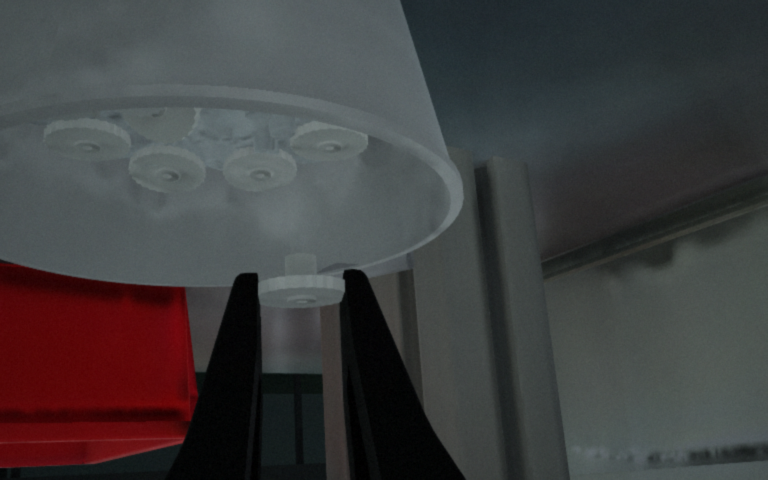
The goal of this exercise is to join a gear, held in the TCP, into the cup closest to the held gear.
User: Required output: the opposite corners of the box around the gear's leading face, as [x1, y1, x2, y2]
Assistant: [284, 253, 316, 261]

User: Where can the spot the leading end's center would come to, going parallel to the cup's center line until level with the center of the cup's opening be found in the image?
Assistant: (298, 201)

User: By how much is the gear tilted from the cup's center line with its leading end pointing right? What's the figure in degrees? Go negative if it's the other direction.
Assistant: 0

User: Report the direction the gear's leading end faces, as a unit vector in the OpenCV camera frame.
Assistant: [-0.06, -0.96, 0.28]

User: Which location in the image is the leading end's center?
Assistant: (300, 257)

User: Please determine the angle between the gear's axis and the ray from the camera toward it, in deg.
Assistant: 75°

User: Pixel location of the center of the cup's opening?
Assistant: (206, 222)

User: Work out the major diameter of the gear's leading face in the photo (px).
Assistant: 31 px

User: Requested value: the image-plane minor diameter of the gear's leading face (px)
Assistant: 8 px

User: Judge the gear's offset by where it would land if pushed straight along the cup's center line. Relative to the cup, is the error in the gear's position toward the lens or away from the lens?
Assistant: Toward the lens

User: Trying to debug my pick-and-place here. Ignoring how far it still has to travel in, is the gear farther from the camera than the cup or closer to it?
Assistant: Closer

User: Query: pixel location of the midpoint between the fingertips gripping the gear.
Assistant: (300, 286)

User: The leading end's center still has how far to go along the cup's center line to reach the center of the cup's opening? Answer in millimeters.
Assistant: 10 mm
